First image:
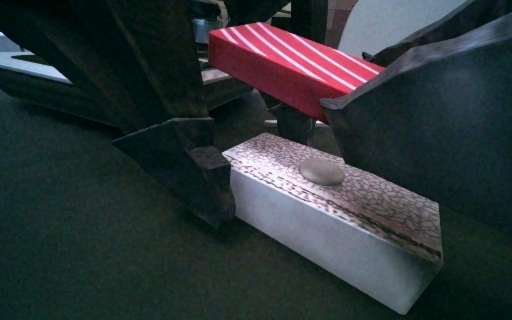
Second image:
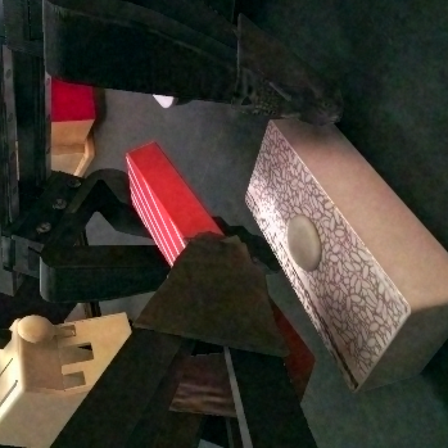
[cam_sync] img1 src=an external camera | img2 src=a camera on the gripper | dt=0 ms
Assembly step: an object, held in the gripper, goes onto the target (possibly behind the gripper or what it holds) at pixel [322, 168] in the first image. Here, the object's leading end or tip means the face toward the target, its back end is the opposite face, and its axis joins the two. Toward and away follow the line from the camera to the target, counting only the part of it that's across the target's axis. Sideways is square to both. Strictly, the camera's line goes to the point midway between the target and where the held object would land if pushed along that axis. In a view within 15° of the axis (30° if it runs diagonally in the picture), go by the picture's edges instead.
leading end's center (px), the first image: (329, 101)
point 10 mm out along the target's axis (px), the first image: (329, 141)
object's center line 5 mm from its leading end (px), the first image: (336, 84)
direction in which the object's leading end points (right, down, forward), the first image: [-0.14, 0.71, 0.69]
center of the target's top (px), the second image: (299, 243)
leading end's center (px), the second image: (219, 255)
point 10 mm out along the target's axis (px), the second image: (267, 248)
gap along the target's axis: 23.0 mm
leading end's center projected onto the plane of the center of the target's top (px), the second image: (293, 243)
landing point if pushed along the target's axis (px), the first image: (313, 168)

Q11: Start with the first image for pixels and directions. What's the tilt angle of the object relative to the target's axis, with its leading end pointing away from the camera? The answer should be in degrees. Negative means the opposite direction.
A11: 14

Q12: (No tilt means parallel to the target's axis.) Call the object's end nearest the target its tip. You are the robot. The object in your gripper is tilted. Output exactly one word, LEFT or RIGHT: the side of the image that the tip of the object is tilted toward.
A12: LEFT

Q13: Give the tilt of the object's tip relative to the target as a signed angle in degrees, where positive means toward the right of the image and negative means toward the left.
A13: -8°

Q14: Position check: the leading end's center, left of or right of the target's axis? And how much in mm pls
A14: 2.9 mm left

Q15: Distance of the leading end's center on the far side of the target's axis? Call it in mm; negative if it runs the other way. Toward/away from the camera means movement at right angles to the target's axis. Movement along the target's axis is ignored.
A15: -1.9

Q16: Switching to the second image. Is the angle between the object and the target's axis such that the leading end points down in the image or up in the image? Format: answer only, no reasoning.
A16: up
